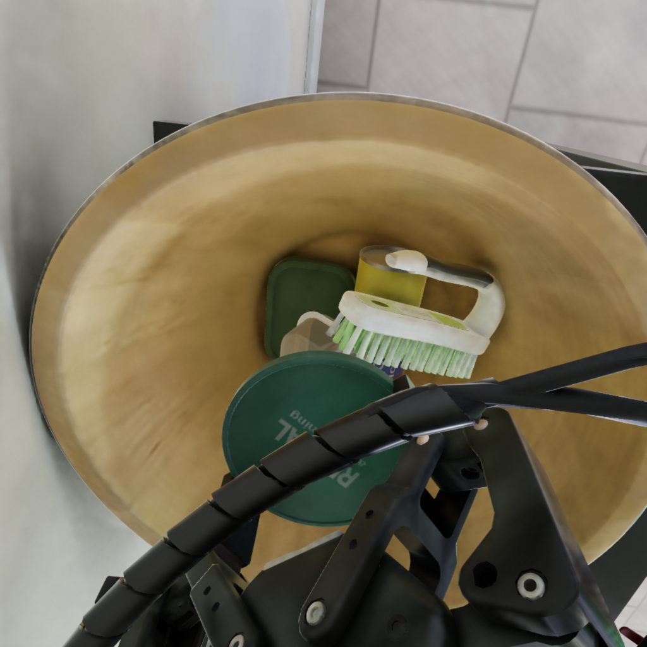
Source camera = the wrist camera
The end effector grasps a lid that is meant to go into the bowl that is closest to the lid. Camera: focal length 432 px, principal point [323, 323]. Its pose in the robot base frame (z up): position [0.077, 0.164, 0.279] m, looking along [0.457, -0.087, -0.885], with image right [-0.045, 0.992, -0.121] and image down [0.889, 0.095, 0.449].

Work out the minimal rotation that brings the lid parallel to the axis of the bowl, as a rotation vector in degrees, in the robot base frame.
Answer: [2, 7, 0]
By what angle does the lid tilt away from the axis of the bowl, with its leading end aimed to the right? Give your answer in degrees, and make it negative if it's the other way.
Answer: -1.7
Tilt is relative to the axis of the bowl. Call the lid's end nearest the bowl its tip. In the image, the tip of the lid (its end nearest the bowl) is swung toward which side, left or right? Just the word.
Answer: left
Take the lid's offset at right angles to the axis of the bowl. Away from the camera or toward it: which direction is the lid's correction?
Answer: Away from the camera.
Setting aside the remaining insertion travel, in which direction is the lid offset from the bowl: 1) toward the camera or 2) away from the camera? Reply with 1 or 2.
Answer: 1
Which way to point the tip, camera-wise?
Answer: Toward the camera.
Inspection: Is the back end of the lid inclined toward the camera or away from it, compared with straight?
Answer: The back end is inclined 7.2° toward the camera.
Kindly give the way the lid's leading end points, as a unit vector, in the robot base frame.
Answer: [0.12, -0.04, -0.99]
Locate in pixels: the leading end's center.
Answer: [321, 439]
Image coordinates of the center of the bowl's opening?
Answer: [333, 442]
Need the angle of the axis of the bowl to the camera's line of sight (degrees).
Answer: 42.5°
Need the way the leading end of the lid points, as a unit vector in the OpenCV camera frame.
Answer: [0.08, -0.34, 0.94]
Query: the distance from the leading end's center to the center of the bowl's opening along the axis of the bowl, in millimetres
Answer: 19.8 mm
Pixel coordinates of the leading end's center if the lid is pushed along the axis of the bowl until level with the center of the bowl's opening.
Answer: [326, 411]
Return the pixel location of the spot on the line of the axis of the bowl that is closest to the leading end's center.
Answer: [329, 471]
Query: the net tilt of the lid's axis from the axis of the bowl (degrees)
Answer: 7.4°
